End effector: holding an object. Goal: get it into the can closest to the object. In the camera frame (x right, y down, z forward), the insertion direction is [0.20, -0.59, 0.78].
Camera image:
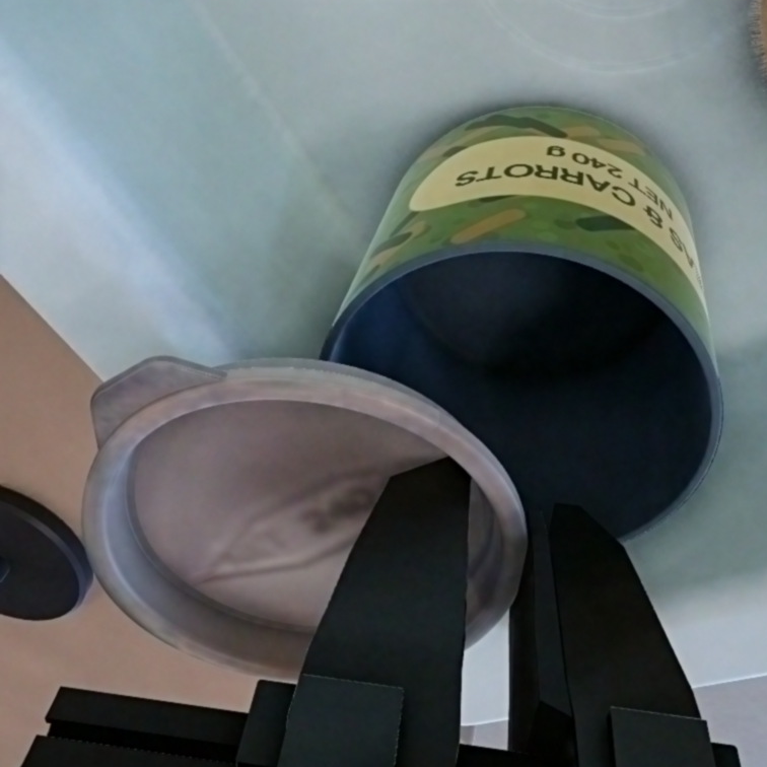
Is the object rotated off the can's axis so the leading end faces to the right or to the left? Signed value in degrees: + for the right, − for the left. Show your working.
Leading end at [310, 509]
10 mm back along its center line: [303, 561]
If it were straight, that would be at [291, 558]
The difference has a component of 11.8 px to the right
At about 6.94 px/mm, that's 11.8 / 6.94 = 1.7 mm
Its tail end leans asin(1.7 / 10) = 10° that way, so its leading end points to the left
=> -10
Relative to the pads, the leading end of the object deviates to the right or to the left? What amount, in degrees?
Left, 5°
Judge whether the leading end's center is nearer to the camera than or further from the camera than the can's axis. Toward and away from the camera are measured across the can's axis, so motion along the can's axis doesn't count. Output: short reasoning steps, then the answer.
Leading end at [310, 509], can at [508, 422]
Gap along the axis ≈ 17.0 mm
Pushed straight in, it lands at [338, 439]
Its miss has a component of 60.6 px further from the camera
Scale that way ≈ 4.65 px/mm
Offset = 60.6 / 4.65 = 13.0 mm
=> Further
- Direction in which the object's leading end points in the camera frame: [0.03, -0.62, 0.78]
